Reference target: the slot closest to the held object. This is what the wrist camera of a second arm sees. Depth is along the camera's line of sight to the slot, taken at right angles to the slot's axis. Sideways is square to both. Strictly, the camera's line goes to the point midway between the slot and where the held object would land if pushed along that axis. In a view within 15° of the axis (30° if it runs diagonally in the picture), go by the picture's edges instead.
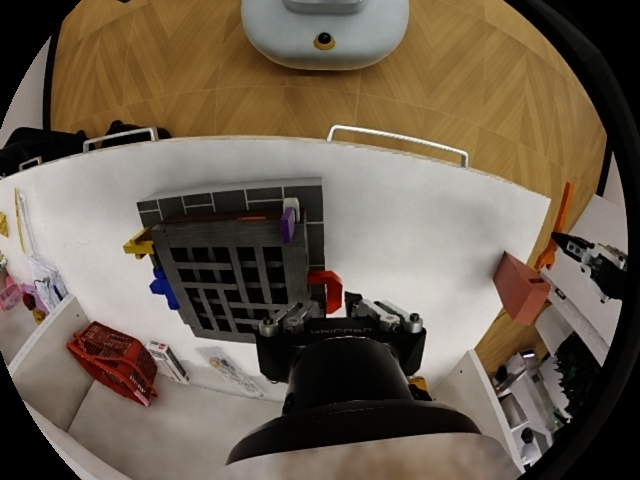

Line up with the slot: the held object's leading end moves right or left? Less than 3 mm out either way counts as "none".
none
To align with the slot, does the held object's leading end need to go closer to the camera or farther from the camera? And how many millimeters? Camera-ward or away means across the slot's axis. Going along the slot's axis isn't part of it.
Unclear from this view: probably between 7.0 mm closer and 8.0 mm farther. I'd look again from closer, or from another side.
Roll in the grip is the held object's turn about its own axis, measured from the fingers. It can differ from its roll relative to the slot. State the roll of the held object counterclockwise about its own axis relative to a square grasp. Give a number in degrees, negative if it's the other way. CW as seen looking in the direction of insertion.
-3
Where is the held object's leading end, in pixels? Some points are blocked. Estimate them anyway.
[542, 269]
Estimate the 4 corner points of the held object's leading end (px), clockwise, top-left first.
[533, 267], [547, 267], [550, 270], [536, 271]
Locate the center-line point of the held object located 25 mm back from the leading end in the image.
[549, 251]
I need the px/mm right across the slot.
0.7
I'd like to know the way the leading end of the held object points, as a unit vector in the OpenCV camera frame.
[0.00, 0.89, 0.46]
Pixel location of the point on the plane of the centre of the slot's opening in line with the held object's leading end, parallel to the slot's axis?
[536, 280]
